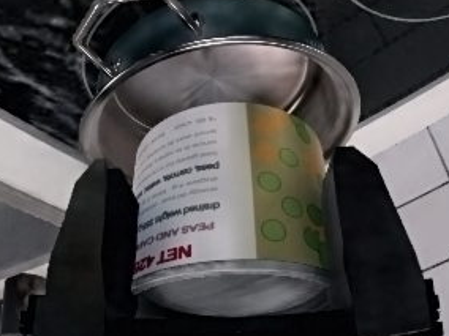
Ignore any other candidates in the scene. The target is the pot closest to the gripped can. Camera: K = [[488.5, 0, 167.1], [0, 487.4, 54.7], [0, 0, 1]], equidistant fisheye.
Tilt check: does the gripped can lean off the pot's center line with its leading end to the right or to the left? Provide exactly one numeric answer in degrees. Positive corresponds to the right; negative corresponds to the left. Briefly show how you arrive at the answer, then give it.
Leading end at [229, 165]
50 mm back along its center line: [233, 300]
If it were straight, that would be at [251, 302]
The difference has a component of 17.3 px to the left
At about 3.41 px/mm, that's 17.3 / 3.41 = 5.1 mm
Its back end leans asin(5.1 / 50) = 6° that way, so its leading end points to the right
=> 6
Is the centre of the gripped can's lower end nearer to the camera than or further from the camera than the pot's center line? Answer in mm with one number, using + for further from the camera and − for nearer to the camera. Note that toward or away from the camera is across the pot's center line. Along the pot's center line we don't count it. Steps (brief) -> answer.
Leading end at [229, 165], pot at [223, 143]
Gap along the axis ≈ 6.6 mm
Pushed straight in, it lands at [226, 150]
Its miss has a component of 7.9 px further from the camera
Scale that way ≈ 1.57 px/mm
Offset = 7.9 / 1.57 = 5.0 mm
=> 5.0
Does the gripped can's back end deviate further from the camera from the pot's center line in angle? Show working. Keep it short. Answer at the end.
If it were straight, the gripped can would be seen about 58° from end-on
It's seen about 54° from end-on
Its back end leans 58 - 54 = 4° nearer to the camera, so its leading end points further from the camera
=> No
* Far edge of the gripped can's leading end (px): [236, 212]
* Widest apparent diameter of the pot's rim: 265 px
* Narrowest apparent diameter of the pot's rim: 154 px
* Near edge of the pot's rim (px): [206, 48]
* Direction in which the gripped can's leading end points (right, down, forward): [0.05, -0.65, 0.76]
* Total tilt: 8 deg
